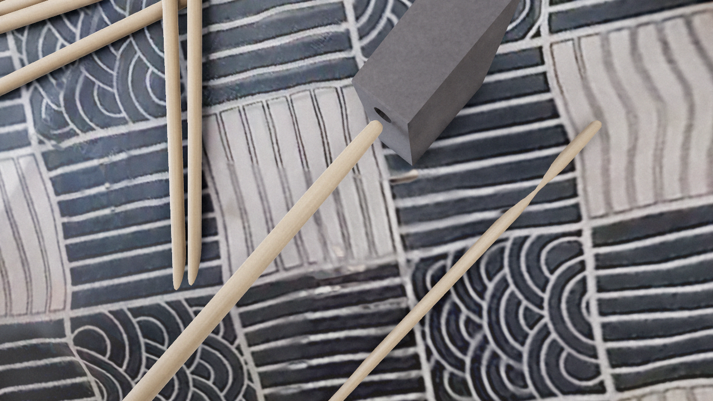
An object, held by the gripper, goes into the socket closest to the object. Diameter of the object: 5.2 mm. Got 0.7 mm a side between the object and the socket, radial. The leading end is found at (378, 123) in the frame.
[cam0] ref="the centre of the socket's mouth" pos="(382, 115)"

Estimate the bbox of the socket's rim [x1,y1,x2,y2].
[373, 107, 392, 123]
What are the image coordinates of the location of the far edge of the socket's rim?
(381, 117)
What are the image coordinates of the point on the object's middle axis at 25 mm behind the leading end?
(317, 193)
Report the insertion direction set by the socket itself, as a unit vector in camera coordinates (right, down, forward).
[0.64, -0.76, -0.08]
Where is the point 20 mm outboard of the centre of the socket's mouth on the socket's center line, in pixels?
(336, 171)
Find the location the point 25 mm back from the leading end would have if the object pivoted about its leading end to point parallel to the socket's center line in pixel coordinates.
(320, 194)
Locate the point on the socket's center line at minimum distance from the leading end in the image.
(376, 123)
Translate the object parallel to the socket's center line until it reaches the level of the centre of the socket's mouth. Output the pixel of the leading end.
(385, 115)
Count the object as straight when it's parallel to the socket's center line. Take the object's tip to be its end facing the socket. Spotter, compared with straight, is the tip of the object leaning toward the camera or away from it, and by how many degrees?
Away from the camera, 11°
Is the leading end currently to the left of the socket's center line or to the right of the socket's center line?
right
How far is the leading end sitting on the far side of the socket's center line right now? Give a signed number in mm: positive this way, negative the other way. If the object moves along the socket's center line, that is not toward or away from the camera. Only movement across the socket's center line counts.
-2.1
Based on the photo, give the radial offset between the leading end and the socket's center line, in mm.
2.2
